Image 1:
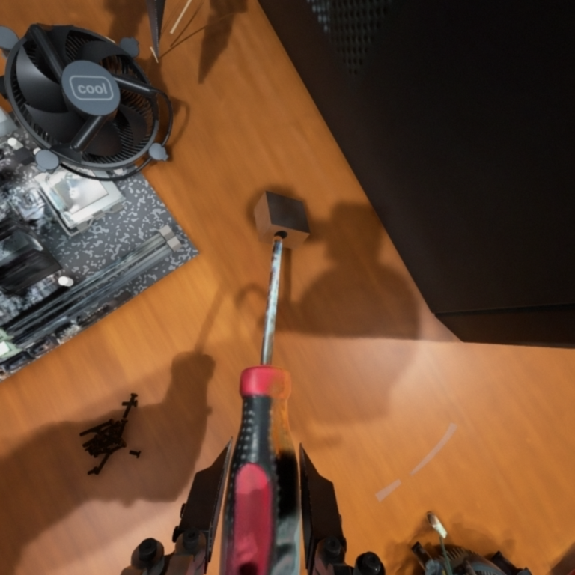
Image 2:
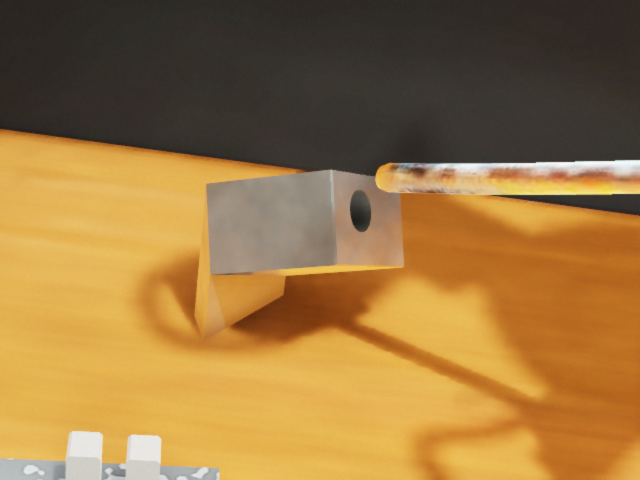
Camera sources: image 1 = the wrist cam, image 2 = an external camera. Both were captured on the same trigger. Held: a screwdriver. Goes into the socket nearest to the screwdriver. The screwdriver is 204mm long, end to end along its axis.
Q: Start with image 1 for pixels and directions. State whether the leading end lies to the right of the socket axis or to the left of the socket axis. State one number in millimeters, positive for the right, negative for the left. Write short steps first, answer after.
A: Leading end at [277, 237], socket at [280, 234]
Gap along the axis ≈ 9.8 mm
Pushed straight in, it lands at [275, 227]
Its miss has a component of 3.7 px to the left
Scale that way ≈ 1.34 px/mm
Offset = 3.7 / 1.34 = 2.8 mm
Final answer: -2.8
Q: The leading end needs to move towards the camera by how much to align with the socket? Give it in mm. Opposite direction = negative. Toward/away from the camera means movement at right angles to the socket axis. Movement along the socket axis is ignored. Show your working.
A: Image 1: leading end at [277, 237], socket at [280, 234]
Image 2: leading end at [381, 177], socket at [360, 210]
Let g be the gap along the axis, d the offset away from image 1's camera, and s the offset to the right in image 1
s ≈ -2.8 mm
In image 1 it looks 1.6 mm out along the axis: 0.78 g + 0.62 d = 1.6
In image 2 it looks -7.0 mm across the axis (down is positive): 0.87 d - 0.49 s = -7.0
Solving: g = 9.7 mm, d = -9.6 mm
Final answer: -9.6
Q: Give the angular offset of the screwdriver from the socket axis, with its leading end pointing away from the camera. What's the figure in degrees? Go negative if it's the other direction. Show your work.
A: If it were straight, the screwdriver would be seen about 52° from end-on
It's seen about 55° from end-on
Its back end leans 55 - 52 = 3° further from the camera, so its leading end points nearer to the camera
Final answer: -3
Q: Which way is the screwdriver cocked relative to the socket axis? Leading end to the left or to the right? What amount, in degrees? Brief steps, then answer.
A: Leading end at [277, 237]
50 mm back along its center line: [275, 300]
If it were straight, that would be at [288, 298]
The difference has a component of 13.9 px to the left
At about 1.54 px/mm, that's 13.9 / 1.54 = 9.0 mm
Its back end leans asin(9.0 / 50) = 10° that way, so its leading end points to the right
Final answer: right, 10°
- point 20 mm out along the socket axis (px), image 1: [284, 256]
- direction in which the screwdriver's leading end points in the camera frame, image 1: [0.02, -0.89, 0.45]
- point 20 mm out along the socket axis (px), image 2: [439, 203]
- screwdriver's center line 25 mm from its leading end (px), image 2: [478, 181]
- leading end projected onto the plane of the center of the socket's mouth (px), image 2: [343, 181]
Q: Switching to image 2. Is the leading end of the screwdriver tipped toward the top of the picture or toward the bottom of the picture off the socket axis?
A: up
